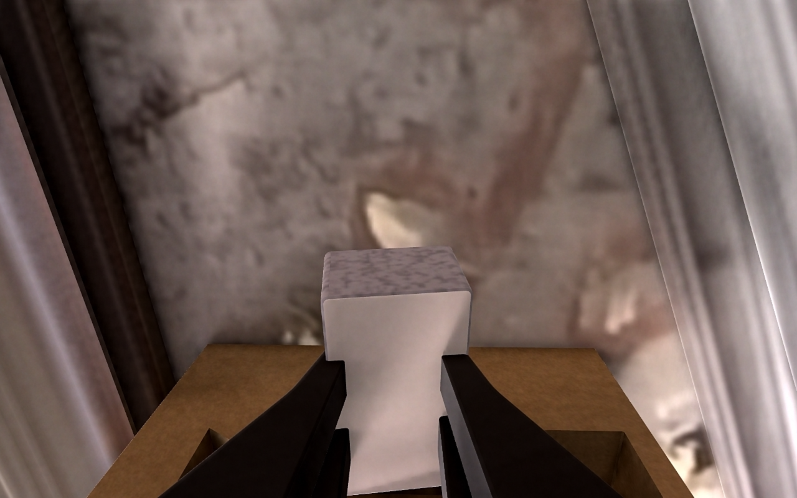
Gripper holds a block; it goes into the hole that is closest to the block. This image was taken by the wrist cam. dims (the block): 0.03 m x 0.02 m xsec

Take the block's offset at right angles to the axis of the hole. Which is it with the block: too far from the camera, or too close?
Too close to the camera, 5 mm.
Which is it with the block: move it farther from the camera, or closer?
Move it farther from the camera, 5 mm.
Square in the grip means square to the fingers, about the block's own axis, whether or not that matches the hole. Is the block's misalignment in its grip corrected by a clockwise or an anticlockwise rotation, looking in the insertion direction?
Clockwise
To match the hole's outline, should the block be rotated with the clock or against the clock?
with
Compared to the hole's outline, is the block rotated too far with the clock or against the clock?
against
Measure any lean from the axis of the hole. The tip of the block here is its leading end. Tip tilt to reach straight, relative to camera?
6° toward the camera.
